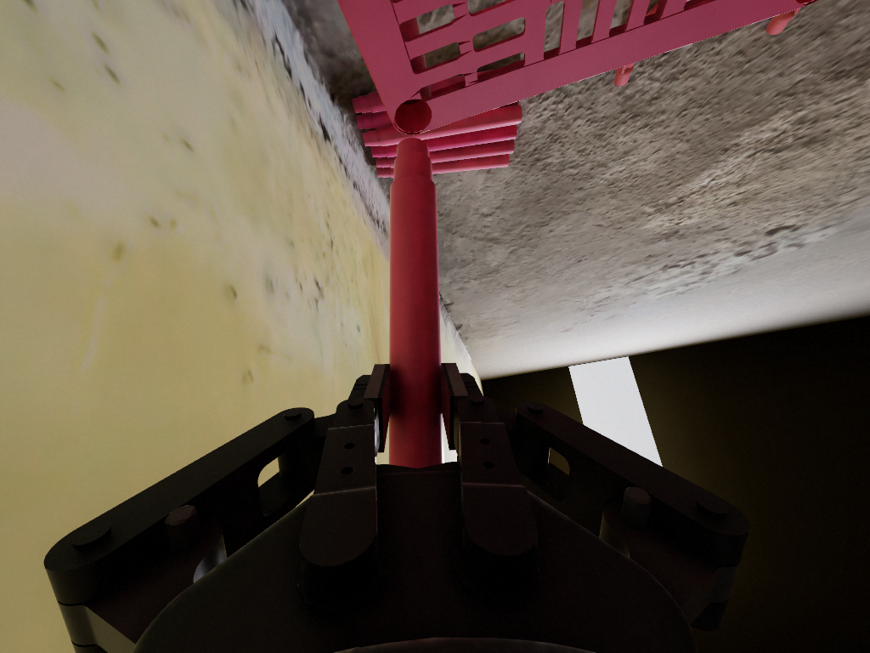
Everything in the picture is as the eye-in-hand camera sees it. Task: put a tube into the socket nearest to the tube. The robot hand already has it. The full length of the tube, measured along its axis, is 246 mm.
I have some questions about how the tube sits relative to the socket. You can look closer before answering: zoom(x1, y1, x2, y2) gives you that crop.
zoom(240, 50, 480, 290)
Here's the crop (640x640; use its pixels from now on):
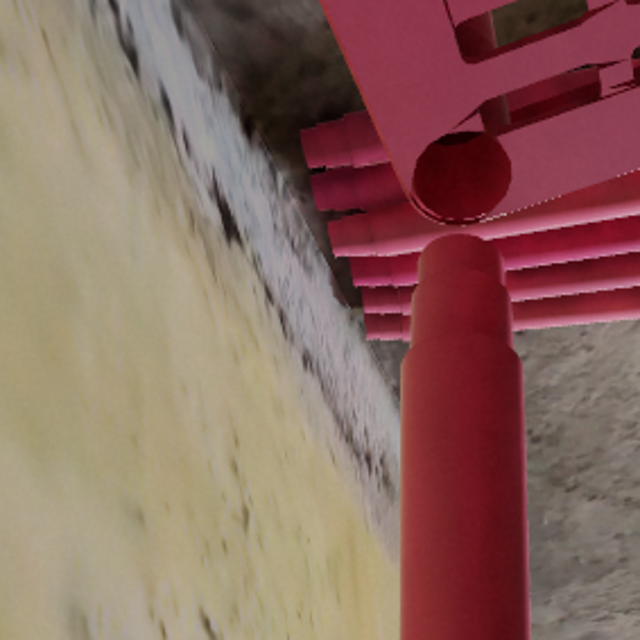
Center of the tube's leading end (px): [461, 266]
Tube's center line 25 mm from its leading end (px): [462, 374]
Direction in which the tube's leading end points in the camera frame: [-0.02, -0.98, 0.22]
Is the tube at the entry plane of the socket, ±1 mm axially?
No
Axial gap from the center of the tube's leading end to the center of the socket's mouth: 23.4 mm
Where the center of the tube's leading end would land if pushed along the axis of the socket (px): [447, 179]
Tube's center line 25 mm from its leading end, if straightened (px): [476, 367]
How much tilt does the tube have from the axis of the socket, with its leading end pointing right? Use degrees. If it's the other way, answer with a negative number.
7
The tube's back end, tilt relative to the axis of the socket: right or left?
Left
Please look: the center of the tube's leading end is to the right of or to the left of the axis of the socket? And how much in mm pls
Left, 3.3 mm
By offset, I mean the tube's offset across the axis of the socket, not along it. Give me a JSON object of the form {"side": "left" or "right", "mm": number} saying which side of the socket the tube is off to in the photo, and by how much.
{"side": "left", "mm": 3.3}
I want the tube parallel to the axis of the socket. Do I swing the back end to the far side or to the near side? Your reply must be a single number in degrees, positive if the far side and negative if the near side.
-4
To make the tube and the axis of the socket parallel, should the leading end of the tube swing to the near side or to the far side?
Far side
